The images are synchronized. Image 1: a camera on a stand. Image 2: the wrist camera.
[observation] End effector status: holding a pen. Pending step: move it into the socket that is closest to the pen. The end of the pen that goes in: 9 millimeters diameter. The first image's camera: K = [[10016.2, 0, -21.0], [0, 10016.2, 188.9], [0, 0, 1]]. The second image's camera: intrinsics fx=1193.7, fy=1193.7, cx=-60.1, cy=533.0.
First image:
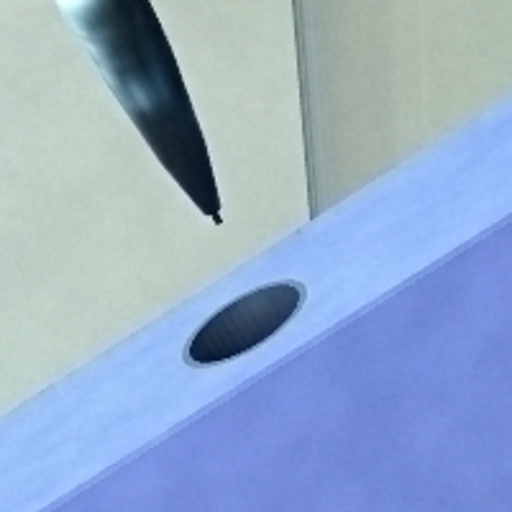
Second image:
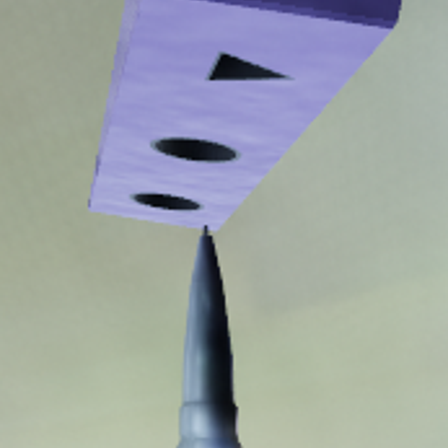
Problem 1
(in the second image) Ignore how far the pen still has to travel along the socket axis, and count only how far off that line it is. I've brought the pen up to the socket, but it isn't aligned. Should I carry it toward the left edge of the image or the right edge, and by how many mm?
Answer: The left edge, 3.3 mm
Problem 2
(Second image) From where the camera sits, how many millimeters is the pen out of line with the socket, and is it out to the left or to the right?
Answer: 3.3 mm, to the right
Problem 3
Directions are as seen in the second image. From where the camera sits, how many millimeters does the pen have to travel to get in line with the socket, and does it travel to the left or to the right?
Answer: 3.3 mm, to the left
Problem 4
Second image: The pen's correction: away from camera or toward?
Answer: Away from the camera.
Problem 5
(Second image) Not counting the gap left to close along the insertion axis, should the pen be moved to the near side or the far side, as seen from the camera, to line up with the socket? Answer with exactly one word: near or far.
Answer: far
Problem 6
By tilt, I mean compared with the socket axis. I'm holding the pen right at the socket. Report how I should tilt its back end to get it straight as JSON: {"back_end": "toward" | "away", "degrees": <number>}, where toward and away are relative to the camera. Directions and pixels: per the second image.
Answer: {"back_end": "away", "degrees": 2.9}
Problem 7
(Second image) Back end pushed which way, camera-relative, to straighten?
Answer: Away from the camera.
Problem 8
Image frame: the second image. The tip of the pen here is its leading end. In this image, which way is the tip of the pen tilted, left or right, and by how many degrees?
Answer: Left, 11.3 degrees
